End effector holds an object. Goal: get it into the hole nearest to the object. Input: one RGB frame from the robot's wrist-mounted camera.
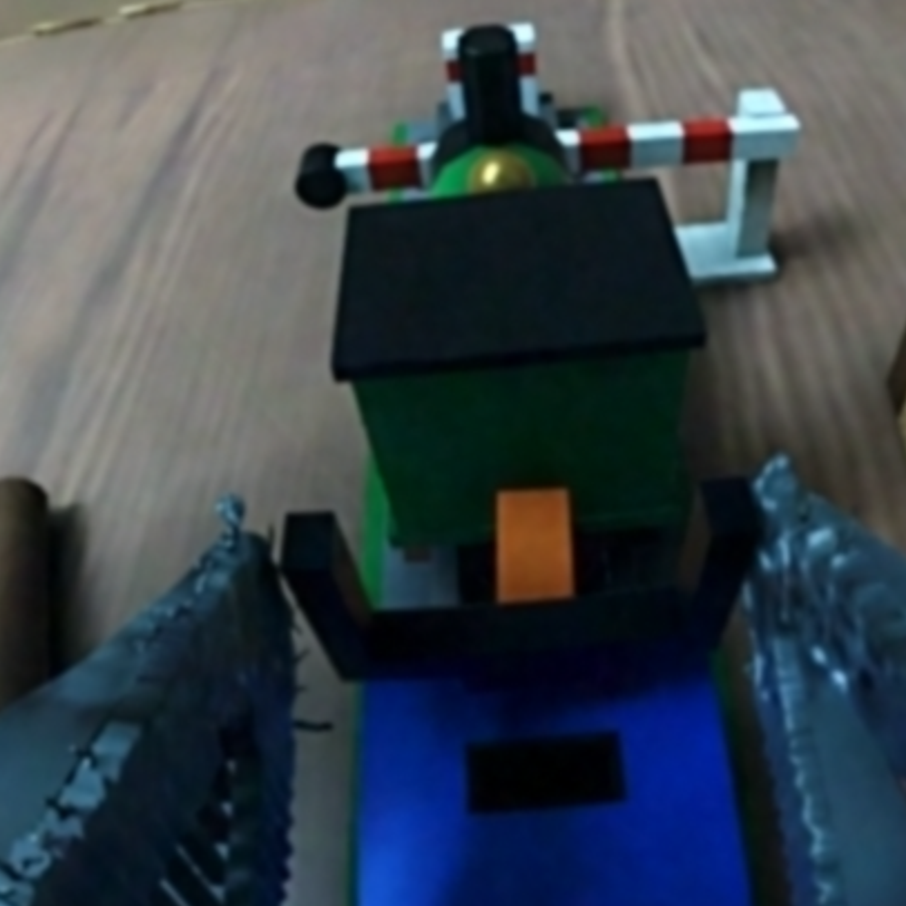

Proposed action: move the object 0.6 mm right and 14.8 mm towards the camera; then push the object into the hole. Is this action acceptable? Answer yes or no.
Yes. It's already straight, so go ahead.
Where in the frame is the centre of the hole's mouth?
(544, 773)
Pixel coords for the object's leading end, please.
(530, 671)
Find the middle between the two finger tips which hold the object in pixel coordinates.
(521, 564)
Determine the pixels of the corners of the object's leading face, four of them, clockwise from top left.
(465, 654), (591, 644), (596, 687), (467, 697)
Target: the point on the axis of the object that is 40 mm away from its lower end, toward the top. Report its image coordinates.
(519, 540)
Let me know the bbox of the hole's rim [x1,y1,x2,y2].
[471, 736, 619, 808]
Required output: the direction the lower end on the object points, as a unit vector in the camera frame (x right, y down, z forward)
[0.10, 0.75, 0.65]
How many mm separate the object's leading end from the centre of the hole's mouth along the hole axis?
Hard to tell when looking along the axis: probably 1 to 16 mm. A side view would help.
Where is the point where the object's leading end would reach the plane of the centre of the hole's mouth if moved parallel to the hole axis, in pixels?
(531, 686)
